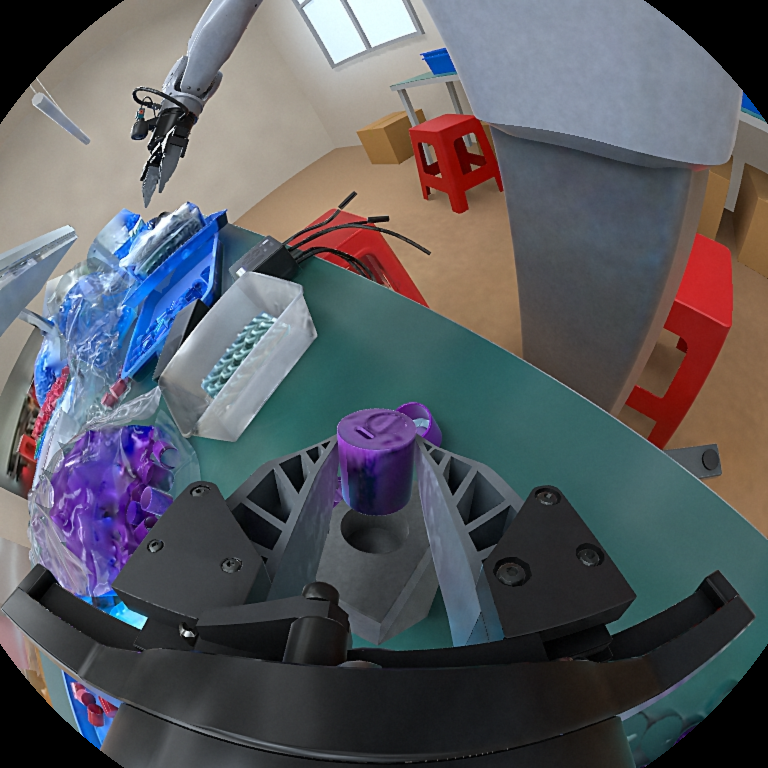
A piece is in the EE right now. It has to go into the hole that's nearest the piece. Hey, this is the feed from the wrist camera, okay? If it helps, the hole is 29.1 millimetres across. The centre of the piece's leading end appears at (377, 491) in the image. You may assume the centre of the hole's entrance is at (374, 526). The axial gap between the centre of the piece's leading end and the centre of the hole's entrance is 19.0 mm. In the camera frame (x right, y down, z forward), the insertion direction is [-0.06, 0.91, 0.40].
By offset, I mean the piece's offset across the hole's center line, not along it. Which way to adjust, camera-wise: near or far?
Near.

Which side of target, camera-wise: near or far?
Far.

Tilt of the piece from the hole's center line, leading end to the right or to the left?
right

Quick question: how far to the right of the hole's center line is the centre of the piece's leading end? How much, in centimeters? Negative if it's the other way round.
0.00

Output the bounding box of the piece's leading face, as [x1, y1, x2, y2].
[342, 469, 411, 516]

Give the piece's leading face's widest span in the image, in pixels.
69 px

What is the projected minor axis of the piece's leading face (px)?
46 px

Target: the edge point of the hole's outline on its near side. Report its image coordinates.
(373, 553)

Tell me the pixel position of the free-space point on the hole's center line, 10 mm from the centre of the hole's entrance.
(375, 511)

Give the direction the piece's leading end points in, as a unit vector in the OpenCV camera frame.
[-0.01, 0.91, 0.40]

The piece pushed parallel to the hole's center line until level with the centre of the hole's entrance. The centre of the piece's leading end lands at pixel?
(375, 522)

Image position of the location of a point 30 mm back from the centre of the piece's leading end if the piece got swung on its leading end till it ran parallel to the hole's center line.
(381, 427)

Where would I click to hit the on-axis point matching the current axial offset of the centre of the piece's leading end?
(376, 495)
